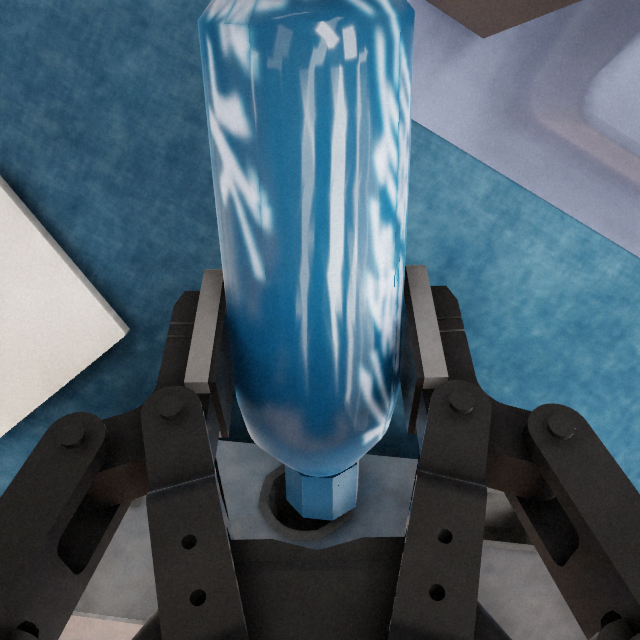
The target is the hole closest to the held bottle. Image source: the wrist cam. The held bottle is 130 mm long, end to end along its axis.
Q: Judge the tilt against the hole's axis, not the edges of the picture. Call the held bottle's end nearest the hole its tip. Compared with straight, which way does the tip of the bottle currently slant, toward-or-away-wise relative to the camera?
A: Toward the camera
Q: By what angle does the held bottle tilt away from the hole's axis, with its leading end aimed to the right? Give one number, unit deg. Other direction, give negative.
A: 0
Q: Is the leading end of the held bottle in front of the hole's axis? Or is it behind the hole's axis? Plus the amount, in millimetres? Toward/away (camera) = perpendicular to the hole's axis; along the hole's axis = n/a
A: in front, 0.5 mm
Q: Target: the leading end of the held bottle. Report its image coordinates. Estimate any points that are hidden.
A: (322, 493)
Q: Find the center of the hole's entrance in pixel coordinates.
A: (307, 496)
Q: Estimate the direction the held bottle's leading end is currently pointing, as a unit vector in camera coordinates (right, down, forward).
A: [0.02, 0.87, 0.49]
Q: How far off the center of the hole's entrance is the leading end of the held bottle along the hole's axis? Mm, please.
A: 1.8 mm
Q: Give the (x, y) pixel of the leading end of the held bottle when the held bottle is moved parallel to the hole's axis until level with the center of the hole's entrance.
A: (322, 496)
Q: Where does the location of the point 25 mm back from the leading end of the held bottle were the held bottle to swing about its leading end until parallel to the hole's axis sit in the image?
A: (320, 436)
